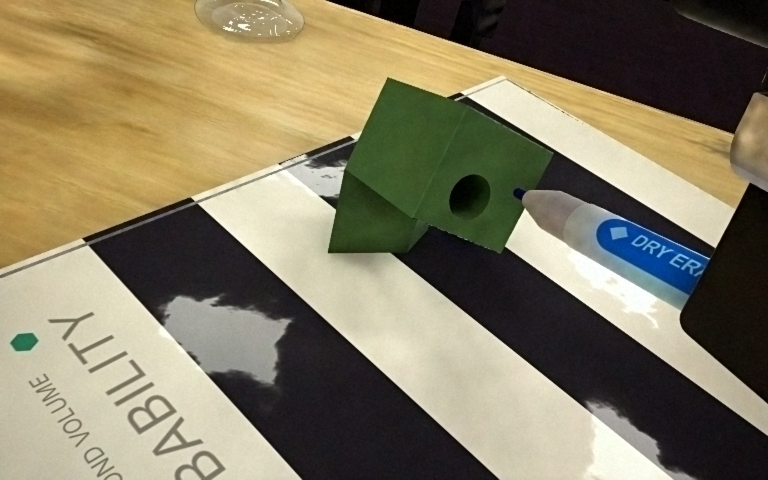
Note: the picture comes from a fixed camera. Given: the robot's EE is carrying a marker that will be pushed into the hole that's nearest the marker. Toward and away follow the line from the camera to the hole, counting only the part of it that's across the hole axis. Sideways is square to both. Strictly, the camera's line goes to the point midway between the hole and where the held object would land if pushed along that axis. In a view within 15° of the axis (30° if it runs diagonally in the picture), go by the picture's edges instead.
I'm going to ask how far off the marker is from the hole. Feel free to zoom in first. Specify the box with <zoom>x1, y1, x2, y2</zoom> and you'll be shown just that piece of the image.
<zoom>390, 30, 660, 300</zoom>
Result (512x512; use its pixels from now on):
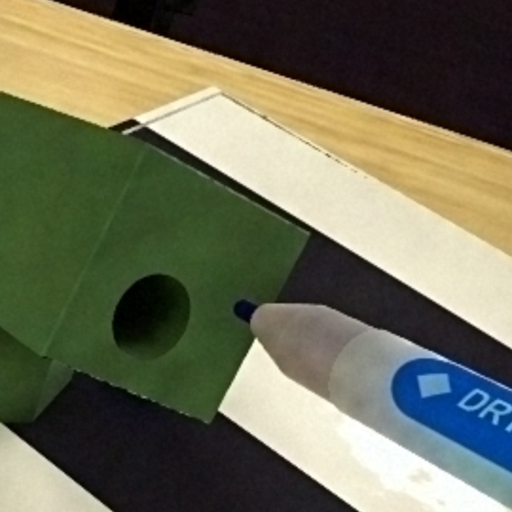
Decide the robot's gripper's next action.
Shift the marker 6.0 mm toward the bottom of the picture and 6.3 mm toward the viewer. Then slide it straight in.
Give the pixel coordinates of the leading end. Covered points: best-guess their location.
(238, 306)
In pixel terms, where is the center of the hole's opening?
(151, 317)
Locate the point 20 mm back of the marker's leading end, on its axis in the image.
(352, 365)
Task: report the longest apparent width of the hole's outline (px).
91
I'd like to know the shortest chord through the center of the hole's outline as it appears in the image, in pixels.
72
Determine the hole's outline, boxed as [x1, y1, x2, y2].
[112, 273, 190, 360]
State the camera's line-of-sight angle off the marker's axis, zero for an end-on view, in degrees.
41.6
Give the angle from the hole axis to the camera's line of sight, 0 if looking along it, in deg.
37.4
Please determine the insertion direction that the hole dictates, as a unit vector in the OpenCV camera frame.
[-0.41, -0.36, 0.84]
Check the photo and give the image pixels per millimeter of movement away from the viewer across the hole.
6.6
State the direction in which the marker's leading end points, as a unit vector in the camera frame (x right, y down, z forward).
[-0.42, -0.37, 0.83]
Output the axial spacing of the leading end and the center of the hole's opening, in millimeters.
5.3
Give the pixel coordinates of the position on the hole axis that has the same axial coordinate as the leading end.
(176, 331)
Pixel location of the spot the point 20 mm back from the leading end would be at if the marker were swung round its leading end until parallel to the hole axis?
(351, 363)
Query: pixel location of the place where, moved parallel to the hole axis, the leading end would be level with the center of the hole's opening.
(212, 293)
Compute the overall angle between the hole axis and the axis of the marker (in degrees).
1.0
